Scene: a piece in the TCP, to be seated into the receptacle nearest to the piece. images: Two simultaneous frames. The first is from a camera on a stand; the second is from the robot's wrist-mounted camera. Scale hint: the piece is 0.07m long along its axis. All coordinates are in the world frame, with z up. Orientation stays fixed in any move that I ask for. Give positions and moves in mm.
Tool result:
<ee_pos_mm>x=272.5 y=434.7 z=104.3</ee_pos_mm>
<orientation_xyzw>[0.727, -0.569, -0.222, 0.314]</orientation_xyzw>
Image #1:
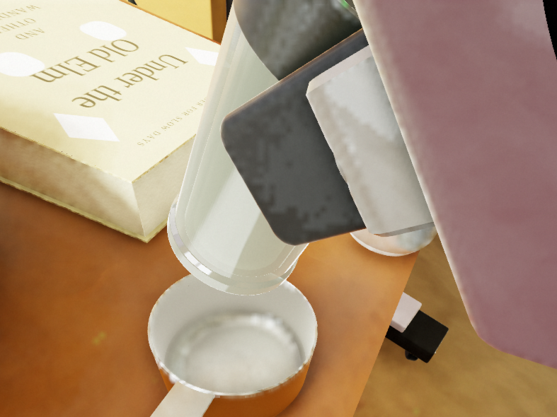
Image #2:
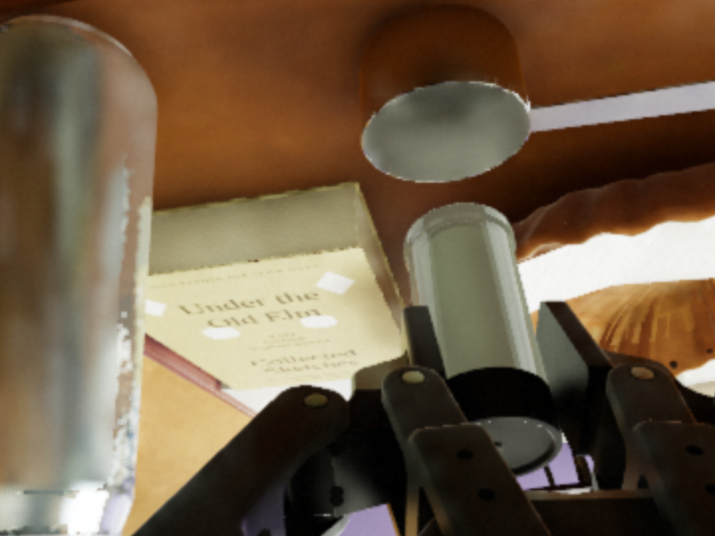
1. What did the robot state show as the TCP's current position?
x=272.5 y=434.7 z=104.3
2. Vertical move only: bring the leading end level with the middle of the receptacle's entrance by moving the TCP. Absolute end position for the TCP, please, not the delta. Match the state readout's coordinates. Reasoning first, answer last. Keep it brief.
Now at x=272.5 y=434.7 z=104.3
Move by x=0.0 y=0.0 z=-38.0
x: 272.5 + 0.0 = 272.5
y: 434.7 + 0.0 = 434.7
z: 104.3 - 38.0 = 66.3
Final answer: x=272.5 y=434.7 z=66.3
